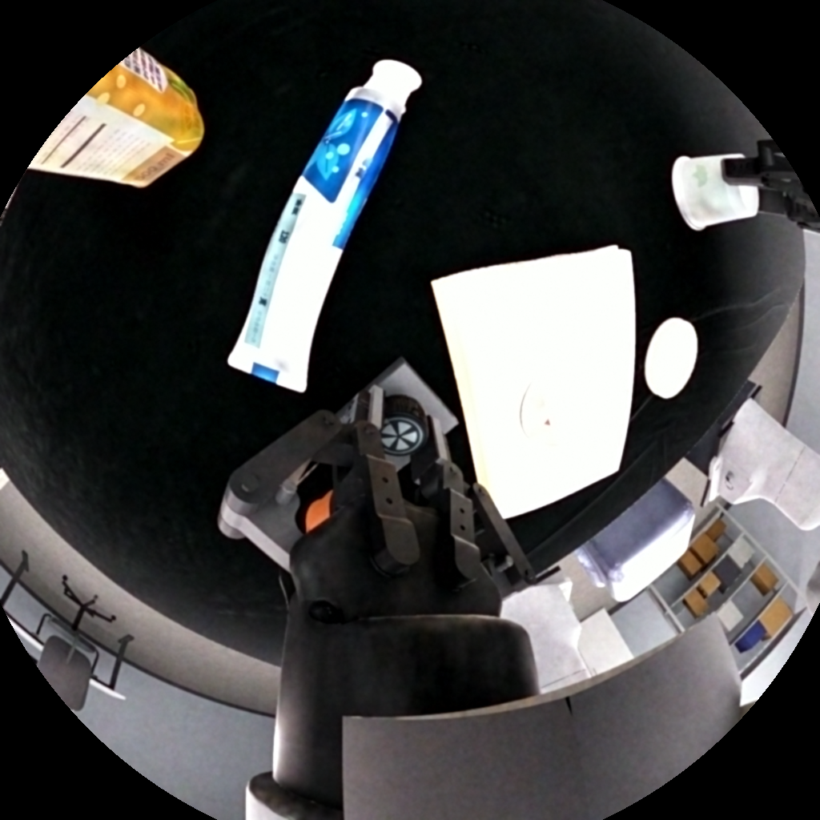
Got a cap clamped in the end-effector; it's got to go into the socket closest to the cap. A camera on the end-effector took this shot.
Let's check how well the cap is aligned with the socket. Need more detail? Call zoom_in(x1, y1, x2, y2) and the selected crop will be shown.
zoom_in(350, 340, 490, 480)
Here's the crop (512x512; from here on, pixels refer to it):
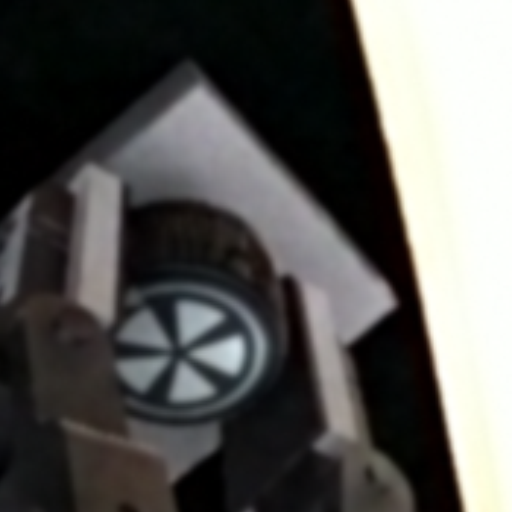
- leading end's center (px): (177, 286)
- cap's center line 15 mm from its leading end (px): (178, 347)
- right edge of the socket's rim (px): (275, 268)
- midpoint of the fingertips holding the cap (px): (174, 293)
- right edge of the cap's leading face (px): (277, 267)
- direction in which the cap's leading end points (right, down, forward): [-0.04, -0.57, 0.82]
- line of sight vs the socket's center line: 29°
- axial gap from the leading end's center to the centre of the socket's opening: 15.2 mm
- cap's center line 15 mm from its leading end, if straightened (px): (191, 334)
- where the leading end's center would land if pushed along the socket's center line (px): (165, 244)
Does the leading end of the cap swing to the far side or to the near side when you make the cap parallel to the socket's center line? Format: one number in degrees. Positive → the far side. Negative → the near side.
7
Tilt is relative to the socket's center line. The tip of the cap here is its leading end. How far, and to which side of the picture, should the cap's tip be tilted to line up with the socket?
9° to the left
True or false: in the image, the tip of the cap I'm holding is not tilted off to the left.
True
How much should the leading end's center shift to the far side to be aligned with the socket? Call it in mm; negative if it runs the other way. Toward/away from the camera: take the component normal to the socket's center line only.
10.0
